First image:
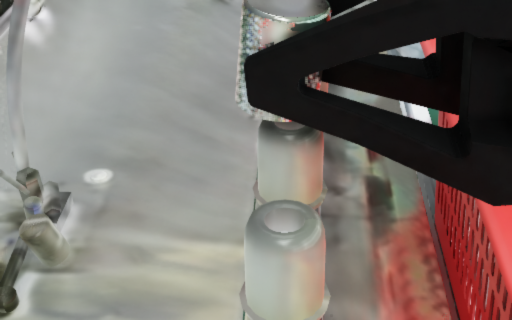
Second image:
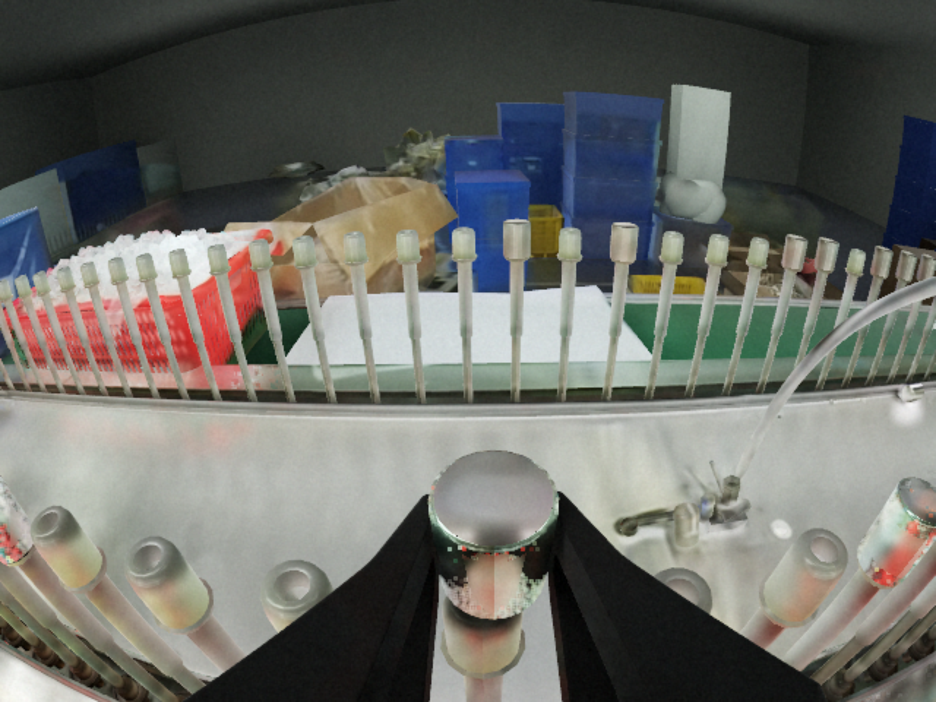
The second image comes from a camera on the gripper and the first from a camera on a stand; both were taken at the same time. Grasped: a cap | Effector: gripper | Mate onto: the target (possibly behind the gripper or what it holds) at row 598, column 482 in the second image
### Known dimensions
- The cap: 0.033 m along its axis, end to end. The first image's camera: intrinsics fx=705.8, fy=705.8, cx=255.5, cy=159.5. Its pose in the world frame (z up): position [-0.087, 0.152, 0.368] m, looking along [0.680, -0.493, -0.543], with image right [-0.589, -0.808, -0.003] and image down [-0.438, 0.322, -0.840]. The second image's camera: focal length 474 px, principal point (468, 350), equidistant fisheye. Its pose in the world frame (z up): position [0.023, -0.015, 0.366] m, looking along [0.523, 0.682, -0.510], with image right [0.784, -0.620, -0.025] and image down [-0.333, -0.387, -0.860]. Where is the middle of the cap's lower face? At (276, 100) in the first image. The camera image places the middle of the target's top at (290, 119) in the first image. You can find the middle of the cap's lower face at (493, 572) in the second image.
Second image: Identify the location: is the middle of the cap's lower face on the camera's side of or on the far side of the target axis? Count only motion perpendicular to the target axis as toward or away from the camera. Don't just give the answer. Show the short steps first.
The second image: leading end at (493, 572), target at (482, 598)
The first image: leading end at (276, 100), target at (290, 119)
Let g be the gap along the axis, d the offset away from the second image's camera, and s the offset to the right in the second image
s ≈ 2.5 mm
In the second image it looks 6.6 mm out along the axis: 0.49 g + 0.87 d - 0.02 s = 6.6
In the first image it looks 5.8 mm out along the axis: 0.87 g + 0.01 d + 0.49 s = 5.8
Solving: g = 5.2 mm, d = 4.7 mm
So: Far side
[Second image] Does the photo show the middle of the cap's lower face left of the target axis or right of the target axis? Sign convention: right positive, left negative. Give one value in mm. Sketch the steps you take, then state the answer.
Leading end at (493, 572), target at (482, 598)
Gap along the axis ≈ 5.2 mm
Pushed straight on, it lands at (492, 582)
Its miss has a component of 10.2 px right
Scale that way ≈ 4.03 px/mm
Offset = 10.2 / 4.03 = 2.5 mm
So: 2.5
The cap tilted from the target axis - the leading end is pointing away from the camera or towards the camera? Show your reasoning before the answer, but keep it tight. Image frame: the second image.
If it were straight, the cap would be seen about 33° from end-on
It's seen about 28° from end-on
Its upper end leans 33 - 28 = 5° towards the camera, so its leading end points away from the camera
So: Away
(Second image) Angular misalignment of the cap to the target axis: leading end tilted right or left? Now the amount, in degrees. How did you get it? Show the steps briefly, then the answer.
Leading end at (493, 572)
30 mm back along its center line: (493, 501)
If it were straight, that would be at (495, 491)
The difference has a component of 1.6 px left
At about 5.07 px/mm, that's 1.6 / 5.07 = 0.3 mm
Its upper end leans asin(0.3 / 30) = 1° that way, so its leading end points right
So: Right, 1°
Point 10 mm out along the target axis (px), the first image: (291, 90)
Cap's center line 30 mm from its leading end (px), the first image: (286, 8)
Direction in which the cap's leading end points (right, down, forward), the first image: [-0.08, 0.83, 0.56]
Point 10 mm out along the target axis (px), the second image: (482, 577)
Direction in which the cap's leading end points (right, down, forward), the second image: [0.04, 0.81, 0.58]
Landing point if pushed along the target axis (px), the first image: (276, 115)
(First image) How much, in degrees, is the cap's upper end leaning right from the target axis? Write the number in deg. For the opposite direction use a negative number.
5
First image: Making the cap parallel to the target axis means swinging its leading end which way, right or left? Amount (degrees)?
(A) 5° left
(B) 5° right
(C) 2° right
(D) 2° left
B
